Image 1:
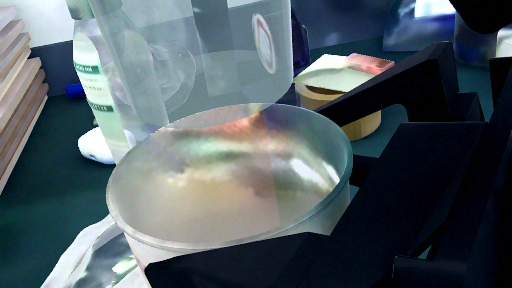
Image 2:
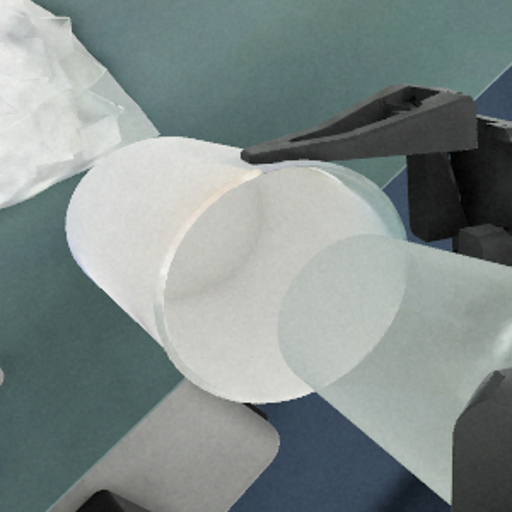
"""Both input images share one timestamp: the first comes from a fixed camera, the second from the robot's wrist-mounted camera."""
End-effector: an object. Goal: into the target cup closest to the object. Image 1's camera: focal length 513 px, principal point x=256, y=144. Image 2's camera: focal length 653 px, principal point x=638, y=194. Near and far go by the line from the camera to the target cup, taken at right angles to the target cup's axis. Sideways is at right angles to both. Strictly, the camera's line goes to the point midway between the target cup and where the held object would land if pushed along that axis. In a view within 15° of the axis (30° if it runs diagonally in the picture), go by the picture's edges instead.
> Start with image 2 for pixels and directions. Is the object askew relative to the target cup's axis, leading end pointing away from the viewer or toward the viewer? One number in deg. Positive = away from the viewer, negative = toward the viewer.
-2
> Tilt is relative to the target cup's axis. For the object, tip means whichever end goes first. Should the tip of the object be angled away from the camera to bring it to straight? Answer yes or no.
yes
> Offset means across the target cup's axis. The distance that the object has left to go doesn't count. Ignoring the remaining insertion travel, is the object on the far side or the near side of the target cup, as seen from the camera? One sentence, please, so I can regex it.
It is on the far side.
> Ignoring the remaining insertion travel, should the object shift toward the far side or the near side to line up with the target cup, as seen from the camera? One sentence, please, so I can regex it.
It should shift toward the near side.
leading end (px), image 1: x=211, y=84
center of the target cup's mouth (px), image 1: x=228, y=161
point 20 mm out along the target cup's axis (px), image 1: x=217, y=112
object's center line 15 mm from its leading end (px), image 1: x=202, y=40
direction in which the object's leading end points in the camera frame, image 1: [0.15, 0.82, 0.55]
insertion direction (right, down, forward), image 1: [0.16, 0.84, 0.52]
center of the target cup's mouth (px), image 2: x=301, y=281
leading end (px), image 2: x=357, y=310
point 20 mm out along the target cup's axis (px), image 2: x=330, y=296
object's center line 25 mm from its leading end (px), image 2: x=403, y=332
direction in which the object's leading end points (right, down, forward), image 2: [-0.81, -0.18, 0.56]
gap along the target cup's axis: 31.9 mm
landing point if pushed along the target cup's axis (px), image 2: x=309, y=286
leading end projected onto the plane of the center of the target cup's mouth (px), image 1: x=230, y=166
